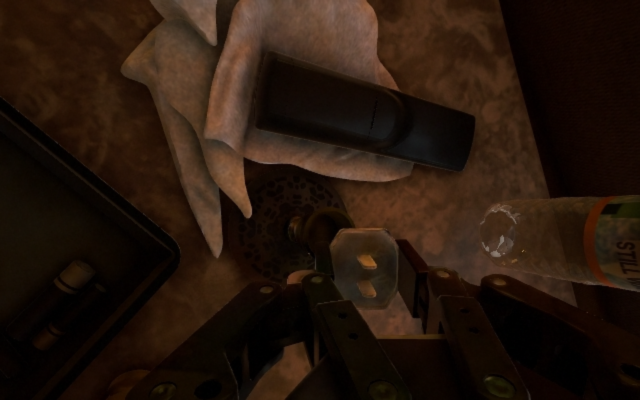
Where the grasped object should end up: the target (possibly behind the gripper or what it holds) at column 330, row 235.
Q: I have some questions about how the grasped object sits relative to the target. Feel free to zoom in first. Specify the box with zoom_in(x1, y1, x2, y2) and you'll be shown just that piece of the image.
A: zoom_in(230, 170, 420, 360)
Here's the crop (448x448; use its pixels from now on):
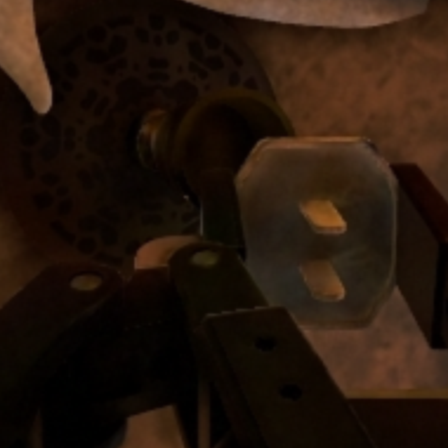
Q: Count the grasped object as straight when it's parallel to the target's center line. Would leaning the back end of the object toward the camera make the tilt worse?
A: Yes
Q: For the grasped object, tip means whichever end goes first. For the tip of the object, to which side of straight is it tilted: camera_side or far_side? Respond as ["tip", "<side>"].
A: ["tip", "far_side"]
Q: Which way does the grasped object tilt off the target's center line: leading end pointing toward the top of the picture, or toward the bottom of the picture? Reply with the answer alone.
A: up
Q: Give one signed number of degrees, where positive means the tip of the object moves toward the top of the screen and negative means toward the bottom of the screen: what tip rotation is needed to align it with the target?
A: -13
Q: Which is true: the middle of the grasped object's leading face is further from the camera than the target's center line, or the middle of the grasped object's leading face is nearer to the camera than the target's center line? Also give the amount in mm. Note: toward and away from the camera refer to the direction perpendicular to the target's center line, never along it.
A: 14.3 mm further
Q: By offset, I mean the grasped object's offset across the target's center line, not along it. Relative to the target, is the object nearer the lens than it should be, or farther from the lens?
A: Farther
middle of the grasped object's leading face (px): [312, 231]
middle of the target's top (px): [237, 154]
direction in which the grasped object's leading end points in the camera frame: [-0.05, -0.11, 0.99]
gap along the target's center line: 15.8 mm
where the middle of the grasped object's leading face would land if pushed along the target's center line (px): [282, 221]
